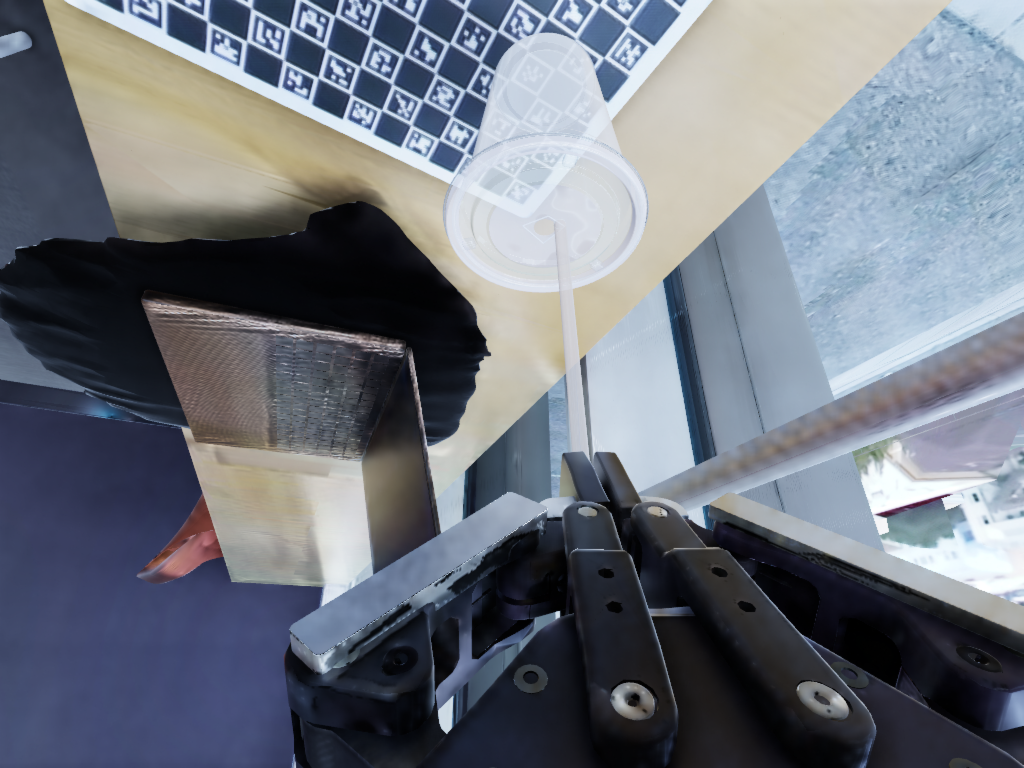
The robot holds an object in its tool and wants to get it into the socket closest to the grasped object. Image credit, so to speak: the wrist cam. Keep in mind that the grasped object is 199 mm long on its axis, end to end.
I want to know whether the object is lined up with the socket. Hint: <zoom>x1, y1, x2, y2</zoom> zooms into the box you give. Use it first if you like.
<zoom>500, 170, 620, 290</zoom>
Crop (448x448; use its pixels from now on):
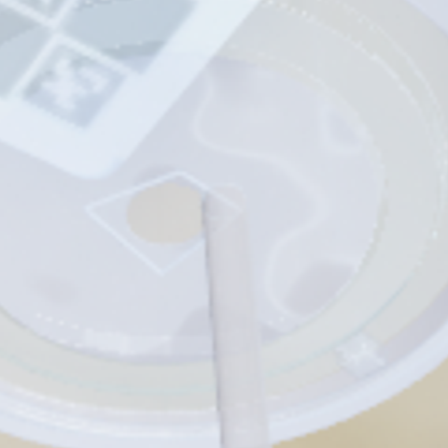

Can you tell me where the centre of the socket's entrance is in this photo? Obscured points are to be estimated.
(158, 224)

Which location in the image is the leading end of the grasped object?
(223, 201)

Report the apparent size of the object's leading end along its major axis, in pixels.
47 px

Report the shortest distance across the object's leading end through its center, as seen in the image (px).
37 px

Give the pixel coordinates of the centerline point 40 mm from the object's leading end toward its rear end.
(243, 421)

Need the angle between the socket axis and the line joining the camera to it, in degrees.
44°

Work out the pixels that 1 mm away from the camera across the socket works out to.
5.5

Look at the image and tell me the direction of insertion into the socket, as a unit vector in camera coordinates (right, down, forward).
[0.00, -0.87, 0.48]

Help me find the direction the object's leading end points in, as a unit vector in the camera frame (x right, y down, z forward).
[-0.01, -0.83, 0.56]

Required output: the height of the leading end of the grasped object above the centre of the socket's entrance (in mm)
3.6 mm

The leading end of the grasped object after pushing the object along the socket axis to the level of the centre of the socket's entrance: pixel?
(222, 181)

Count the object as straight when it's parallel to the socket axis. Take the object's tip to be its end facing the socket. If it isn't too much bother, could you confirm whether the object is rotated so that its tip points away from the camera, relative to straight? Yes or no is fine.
Yes

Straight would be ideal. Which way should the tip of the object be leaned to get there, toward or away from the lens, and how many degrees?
Toward the lens, 5°

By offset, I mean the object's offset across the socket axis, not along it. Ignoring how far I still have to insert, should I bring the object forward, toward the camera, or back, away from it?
I should bring it back.
